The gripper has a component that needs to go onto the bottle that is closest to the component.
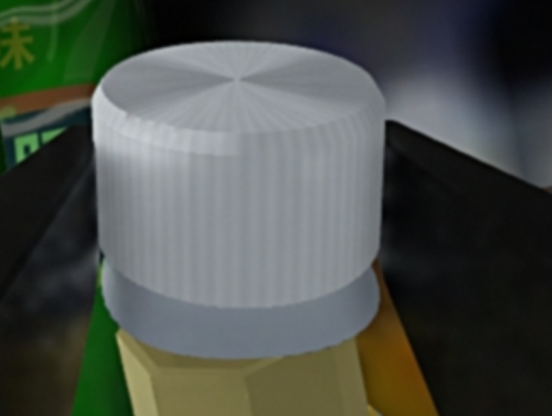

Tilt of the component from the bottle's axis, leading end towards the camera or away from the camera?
Away

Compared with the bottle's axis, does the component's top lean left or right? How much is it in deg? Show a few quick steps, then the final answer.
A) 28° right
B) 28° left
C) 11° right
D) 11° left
Leading end at (236, 267)
20 mm back along its center line: (236, 127)
If it were straight, that would be at (206, 124)
The difference has a component of 28.9 px right
At about 7.69 px/mm, that's 28.9 / 7.69 = 3.8 mm
Its top leans asin(3.8 / 20) = 11° that way, so its leading end points left
Final answer: C

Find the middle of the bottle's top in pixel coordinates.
(230, 307)

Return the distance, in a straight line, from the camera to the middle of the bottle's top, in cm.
11.5 cm

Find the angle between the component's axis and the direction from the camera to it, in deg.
58°

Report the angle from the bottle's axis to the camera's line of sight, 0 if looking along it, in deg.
62°

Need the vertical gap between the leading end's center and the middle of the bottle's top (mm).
5.6 mm

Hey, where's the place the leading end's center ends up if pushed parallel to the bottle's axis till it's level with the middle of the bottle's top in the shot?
(244, 306)
